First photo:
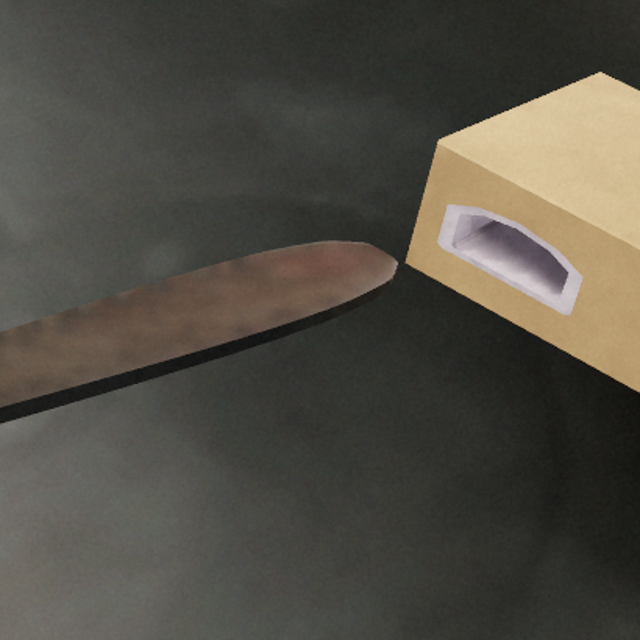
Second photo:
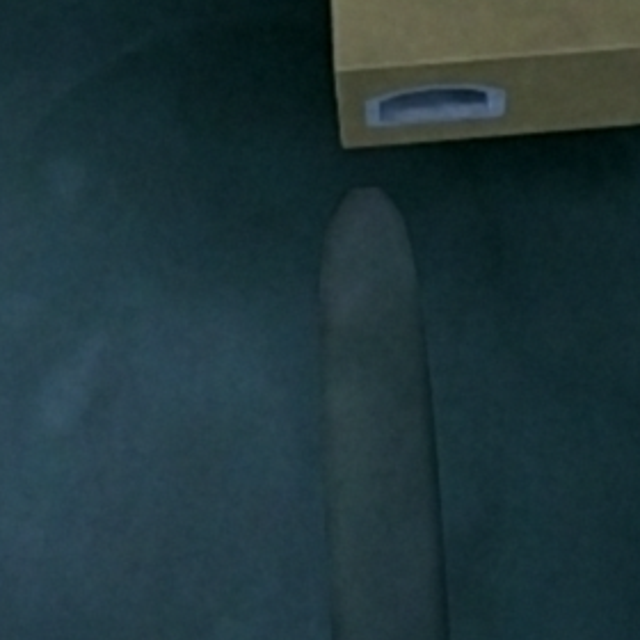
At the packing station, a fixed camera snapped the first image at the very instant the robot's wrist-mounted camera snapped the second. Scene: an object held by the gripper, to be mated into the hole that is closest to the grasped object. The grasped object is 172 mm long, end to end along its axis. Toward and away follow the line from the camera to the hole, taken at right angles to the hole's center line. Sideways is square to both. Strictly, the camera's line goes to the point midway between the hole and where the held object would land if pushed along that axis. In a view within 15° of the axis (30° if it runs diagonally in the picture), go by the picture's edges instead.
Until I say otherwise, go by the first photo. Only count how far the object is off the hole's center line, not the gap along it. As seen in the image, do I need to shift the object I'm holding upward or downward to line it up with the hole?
downward
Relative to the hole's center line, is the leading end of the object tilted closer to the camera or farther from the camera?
Farther
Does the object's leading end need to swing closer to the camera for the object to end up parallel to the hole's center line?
Yes
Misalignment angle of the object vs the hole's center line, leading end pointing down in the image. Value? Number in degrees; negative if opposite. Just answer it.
+6
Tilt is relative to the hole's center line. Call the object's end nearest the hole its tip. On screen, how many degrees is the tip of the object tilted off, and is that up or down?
6°, down
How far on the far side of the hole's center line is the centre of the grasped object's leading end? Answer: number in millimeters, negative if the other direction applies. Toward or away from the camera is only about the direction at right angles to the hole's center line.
+7.9
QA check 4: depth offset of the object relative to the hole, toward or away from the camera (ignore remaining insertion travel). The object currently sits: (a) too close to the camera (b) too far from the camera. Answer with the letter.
b
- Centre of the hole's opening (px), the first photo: [510, 252]
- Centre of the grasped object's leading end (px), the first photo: [378, 257]
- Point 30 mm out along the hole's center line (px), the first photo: [344, 354]
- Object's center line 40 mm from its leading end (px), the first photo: [95, 340]
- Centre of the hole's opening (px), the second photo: [435, 103]
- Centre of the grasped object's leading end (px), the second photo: [363, 193]
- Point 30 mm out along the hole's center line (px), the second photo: [474, 354]
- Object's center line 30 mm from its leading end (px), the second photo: [379, 472]
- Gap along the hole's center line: 10.4 mm
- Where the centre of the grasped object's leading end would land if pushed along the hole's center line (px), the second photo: [358, 119]
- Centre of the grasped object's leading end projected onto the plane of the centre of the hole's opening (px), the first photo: [432, 228]
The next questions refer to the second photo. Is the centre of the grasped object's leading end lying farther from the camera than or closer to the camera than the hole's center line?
Farther
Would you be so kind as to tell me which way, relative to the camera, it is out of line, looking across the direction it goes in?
Away from the camera
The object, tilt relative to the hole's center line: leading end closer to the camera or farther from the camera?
Farther
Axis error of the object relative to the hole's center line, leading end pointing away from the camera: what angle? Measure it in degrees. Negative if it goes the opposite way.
+10
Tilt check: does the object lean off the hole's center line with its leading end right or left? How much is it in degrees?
0°
